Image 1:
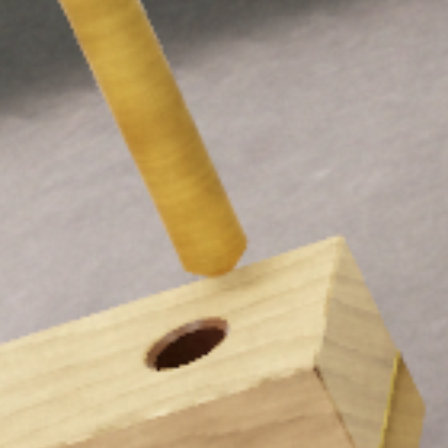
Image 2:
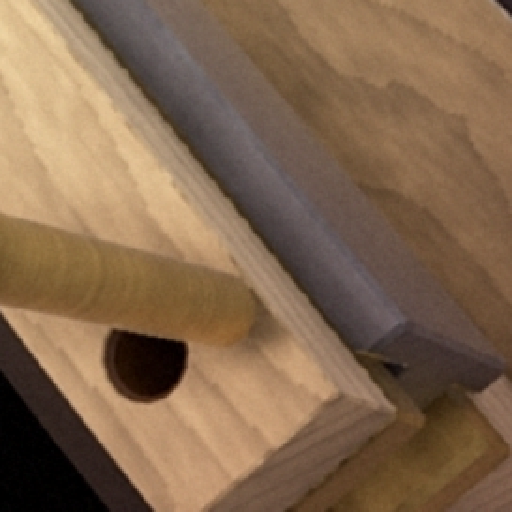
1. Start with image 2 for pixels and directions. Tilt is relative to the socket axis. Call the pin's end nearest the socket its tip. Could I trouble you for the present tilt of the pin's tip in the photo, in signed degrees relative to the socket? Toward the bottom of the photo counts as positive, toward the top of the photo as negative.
-3°
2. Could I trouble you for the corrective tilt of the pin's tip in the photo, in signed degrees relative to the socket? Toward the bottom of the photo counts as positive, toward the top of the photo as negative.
+3°
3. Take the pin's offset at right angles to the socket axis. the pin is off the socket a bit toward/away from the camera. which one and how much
toward, 7 mm
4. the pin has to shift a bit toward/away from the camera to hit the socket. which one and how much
away, 7 mm
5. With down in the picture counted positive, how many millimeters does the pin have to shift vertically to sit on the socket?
5 mm
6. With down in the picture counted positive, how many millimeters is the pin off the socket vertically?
-5 mm
